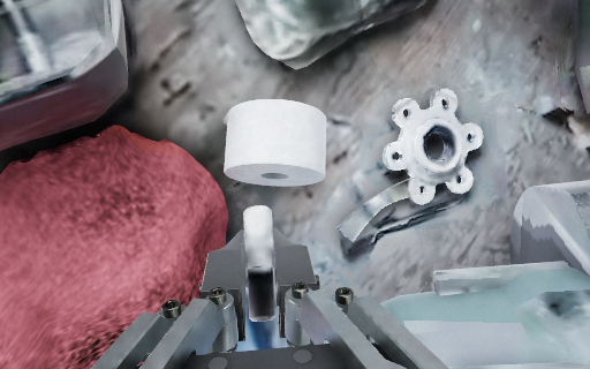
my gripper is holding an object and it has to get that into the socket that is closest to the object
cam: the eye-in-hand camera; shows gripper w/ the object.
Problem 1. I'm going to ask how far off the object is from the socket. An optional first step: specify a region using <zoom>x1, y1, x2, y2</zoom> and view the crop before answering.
<zoom>130, 100, 350, 320</zoom>
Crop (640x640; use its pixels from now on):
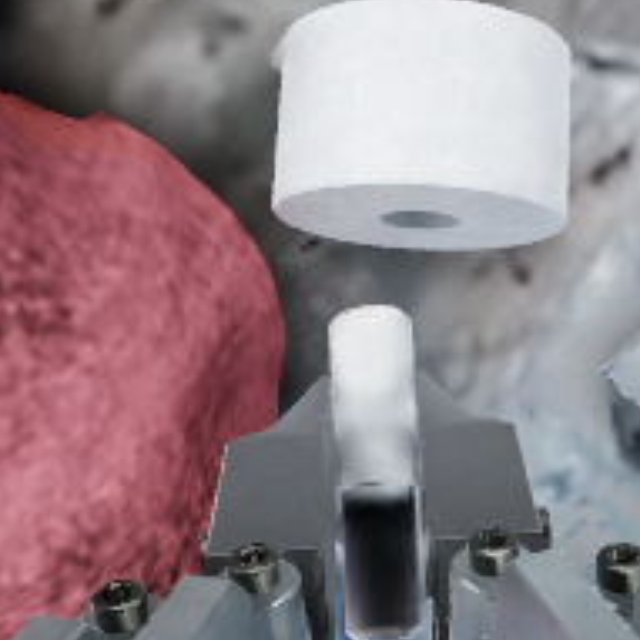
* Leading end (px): (370, 314)
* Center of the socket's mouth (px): (420, 220)
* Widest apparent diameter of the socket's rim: 83 px
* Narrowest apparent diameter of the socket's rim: 18 px
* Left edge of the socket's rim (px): (378, 218)
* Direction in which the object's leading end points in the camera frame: [-0.07, -0.94, 0.33]
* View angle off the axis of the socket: 77.1°
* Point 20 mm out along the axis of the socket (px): (414, 342)
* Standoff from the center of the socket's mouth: 16.5 mm
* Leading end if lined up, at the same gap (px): (415, 320)
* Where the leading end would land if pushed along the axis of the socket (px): (376, 212)
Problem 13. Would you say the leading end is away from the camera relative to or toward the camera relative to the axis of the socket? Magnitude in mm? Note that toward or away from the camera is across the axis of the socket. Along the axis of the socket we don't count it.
Can't tell exactly from this view: probably between 11.0 mm toward and 1.0 mm toward. A closer look or another angle would help.
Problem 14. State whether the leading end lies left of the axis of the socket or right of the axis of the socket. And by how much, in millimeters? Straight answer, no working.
7.1 mm left
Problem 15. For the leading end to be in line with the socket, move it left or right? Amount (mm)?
7.1 mm right
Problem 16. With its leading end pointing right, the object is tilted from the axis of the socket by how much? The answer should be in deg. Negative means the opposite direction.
-5.6
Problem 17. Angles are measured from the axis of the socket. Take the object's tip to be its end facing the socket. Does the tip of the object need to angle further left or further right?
Further right
